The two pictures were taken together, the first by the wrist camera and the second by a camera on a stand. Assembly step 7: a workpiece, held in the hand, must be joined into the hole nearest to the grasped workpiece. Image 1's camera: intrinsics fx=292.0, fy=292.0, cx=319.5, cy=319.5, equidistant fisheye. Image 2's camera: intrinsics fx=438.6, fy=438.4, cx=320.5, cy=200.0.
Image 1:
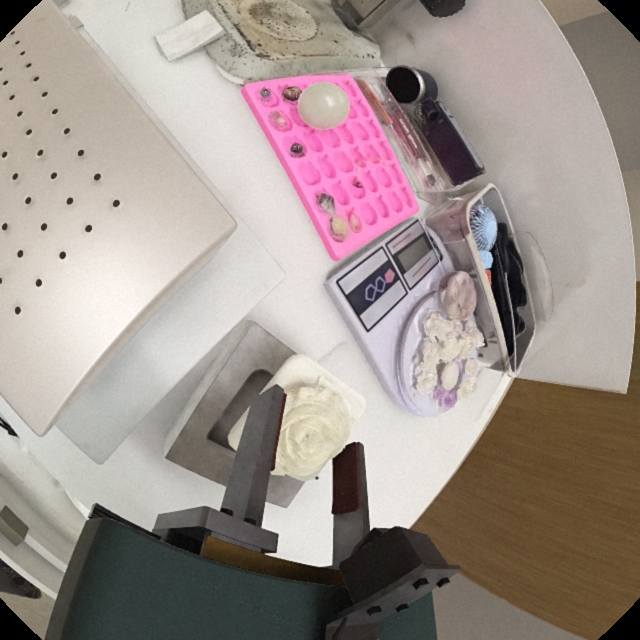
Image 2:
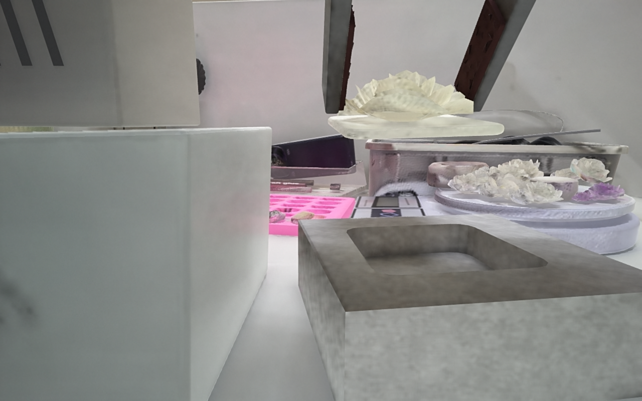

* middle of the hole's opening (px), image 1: (265, 424)
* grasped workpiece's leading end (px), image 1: (300, 421)
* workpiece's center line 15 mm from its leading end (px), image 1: (311, 432)
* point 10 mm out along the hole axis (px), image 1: (270, 429)
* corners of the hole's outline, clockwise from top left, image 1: (255, 360), (323, 406), (276, 477), (201, 442)
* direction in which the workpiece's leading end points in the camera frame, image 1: [-0.43, -0.09, 0.90]
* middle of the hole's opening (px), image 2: (431, 244)
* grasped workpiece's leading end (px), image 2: (403, 128)
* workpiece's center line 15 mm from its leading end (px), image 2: (404, 92)
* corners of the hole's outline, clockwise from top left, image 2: (337, 227), (466, 223), (559, 266), (378, 276)
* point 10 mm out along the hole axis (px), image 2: (432, 220)
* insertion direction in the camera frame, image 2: [-0.01, 0.98, 0.18]
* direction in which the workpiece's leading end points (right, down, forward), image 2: [0.01, 0.96, 0.26]
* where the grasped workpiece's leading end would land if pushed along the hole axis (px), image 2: (399, 233)
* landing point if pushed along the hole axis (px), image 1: (271, 398)
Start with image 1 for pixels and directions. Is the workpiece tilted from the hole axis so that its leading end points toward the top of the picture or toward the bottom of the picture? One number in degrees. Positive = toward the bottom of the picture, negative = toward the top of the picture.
-2.8
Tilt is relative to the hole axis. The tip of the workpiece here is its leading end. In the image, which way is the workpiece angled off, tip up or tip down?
Tip up
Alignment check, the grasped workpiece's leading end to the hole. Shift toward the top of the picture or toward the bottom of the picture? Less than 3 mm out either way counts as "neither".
down
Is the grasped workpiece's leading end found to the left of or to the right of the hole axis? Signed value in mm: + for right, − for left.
+5
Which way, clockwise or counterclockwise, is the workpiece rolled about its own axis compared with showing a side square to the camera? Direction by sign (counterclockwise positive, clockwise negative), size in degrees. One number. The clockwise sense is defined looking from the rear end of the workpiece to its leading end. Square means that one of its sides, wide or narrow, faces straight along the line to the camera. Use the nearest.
+13.1
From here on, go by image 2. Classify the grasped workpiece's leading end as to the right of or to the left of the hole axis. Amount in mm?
14 mm left
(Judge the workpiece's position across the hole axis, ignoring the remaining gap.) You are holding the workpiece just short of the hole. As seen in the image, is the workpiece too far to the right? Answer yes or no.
No
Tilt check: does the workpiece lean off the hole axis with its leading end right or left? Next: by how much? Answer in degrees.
0.1 degrees left
